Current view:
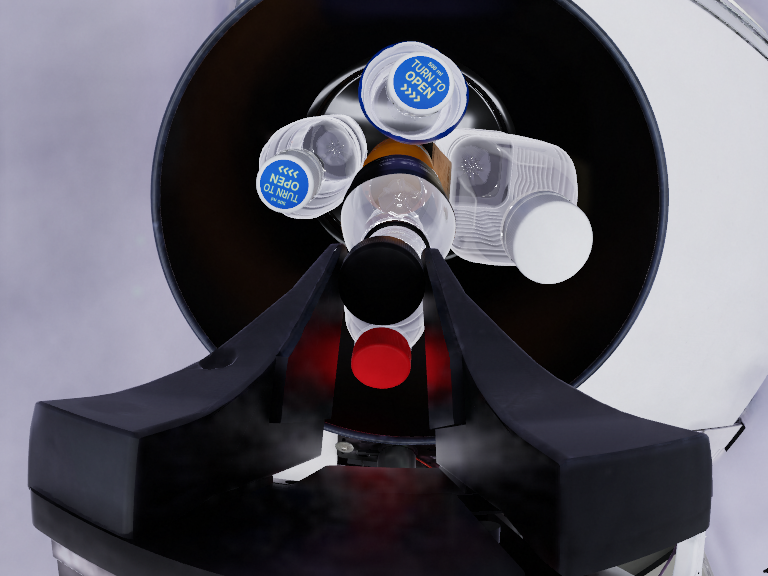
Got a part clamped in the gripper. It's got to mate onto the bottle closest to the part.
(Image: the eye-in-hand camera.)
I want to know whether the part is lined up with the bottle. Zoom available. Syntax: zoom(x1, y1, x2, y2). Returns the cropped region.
zoom(310, 180, 450, 320)
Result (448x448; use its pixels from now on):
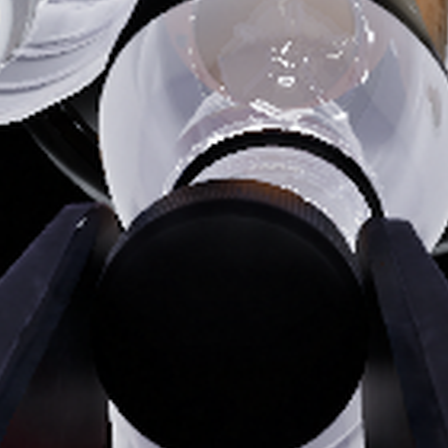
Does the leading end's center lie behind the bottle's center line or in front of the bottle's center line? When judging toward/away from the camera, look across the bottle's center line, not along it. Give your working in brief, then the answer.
Leading end at x=232, y=307, bottle at x=269, y=276
Gap along the axis ≈ 15.2 mm
Pushed straight on, it lands at x=240, y=255
Its miss has a component of 17.0 px toward the viewer
Scale that way ≈ 7.3 px/mm
Offset = 17.0 / 7.3 = 2.3 mm
So: In front
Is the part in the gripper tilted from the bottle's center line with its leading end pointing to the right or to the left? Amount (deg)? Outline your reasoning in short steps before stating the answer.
Leading end at x=232, y=307
10 mm back along its center line: x=228, y=336
If it were straight, that would be at x=226, y=348
The difference has a component of 0.8 px to the right
At about 9.5 px/mm, that's 0.8 / 9.5 = 0.1 mm
Its tail end leans asin(0.1 / 10) = 1° that way, so its leading end points to the left
So: Left, 1°
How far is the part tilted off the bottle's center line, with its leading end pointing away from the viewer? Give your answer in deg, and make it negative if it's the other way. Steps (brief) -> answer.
If it were straight, the part would be seen about 26° from end-on
It's seen about 18° from end-on
Its tail end leans 26 - 18 = 8° toward the viewer, so its leading end points away from the viewer
So: +8
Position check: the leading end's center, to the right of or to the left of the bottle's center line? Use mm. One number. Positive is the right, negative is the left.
-3.9
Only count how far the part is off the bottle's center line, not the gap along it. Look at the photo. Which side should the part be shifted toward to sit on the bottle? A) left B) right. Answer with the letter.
B
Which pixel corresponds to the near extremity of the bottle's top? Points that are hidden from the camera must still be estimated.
x=281, y=183
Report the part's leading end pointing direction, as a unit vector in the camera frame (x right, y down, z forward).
[0.04, -0.33, 0.94]
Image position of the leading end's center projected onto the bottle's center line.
x=264, y=330
